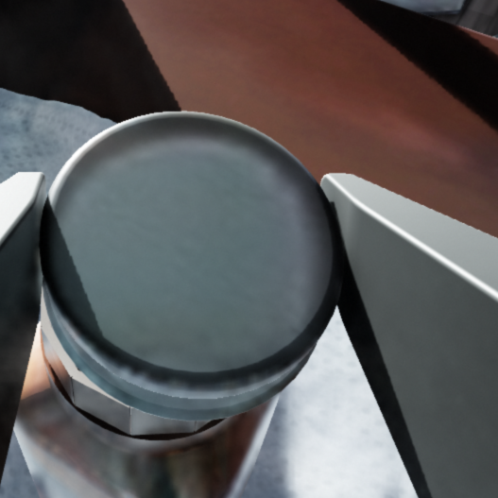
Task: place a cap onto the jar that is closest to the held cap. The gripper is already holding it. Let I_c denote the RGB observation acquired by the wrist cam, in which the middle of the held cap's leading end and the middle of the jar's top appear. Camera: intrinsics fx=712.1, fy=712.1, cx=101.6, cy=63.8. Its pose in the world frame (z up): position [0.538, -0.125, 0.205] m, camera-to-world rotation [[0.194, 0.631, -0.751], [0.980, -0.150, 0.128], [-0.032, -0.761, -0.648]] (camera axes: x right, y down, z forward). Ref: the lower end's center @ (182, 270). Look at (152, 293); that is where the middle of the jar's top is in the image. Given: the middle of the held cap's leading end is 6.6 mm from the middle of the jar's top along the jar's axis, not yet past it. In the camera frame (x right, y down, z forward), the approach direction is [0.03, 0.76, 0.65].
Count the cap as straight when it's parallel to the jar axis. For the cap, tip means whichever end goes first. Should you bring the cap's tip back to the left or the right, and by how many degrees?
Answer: The right, 3°
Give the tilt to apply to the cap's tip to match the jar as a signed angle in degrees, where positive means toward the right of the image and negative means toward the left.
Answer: +3°
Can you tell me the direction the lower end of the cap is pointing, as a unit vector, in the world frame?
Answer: [-0.15, 0.00, -0.99]
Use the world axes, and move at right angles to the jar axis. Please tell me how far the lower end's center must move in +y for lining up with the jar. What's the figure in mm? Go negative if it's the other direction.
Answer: -4
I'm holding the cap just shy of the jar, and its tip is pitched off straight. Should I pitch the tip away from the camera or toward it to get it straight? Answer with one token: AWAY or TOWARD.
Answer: TOWARD
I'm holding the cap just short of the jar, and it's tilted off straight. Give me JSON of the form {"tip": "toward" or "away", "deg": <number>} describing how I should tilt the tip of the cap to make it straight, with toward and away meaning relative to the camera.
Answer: {"tip": "toward", "deg": 8}
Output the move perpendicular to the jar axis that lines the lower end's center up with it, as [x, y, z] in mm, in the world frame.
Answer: [-1.1, -4.2, 0.0]
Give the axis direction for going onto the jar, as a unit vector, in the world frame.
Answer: [0.00, 0.00, -1.00]
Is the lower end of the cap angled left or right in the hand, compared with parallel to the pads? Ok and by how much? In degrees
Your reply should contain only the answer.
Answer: left, 1°
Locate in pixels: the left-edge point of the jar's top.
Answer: (40, 284)
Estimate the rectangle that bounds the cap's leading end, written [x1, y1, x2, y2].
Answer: [41, 153, 325, 421]
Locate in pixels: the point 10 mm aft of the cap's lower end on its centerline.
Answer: (188, 238)
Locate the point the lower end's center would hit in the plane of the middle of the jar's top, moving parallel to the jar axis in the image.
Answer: (180, 294)
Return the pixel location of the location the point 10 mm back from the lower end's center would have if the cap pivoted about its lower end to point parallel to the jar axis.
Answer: (185, 229)
